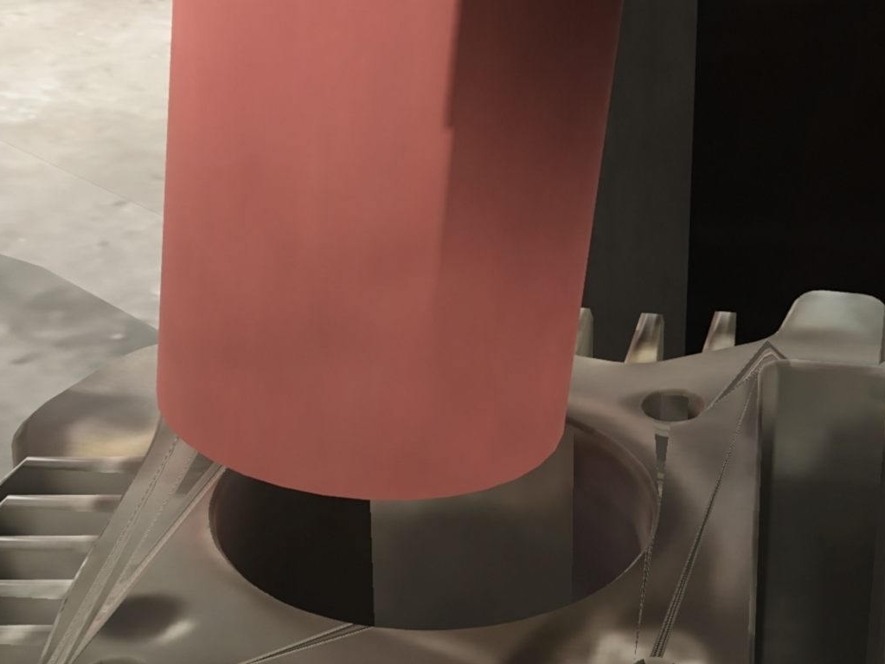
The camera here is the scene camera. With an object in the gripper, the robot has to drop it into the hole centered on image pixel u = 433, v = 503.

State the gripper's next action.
Tilt the object's upper end 6° left and 3° toward the camera, pivoting on its leading end. Shift the object 7.7 mm right and 14.8 mm toward the camera. Then slide it straight in.

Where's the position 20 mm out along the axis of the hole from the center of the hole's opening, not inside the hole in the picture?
[430, 340]

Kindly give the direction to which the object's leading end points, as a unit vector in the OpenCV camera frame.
[-0.09, 0.89, 0.44]

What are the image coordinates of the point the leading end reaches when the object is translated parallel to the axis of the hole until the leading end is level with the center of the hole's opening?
[362, 437]
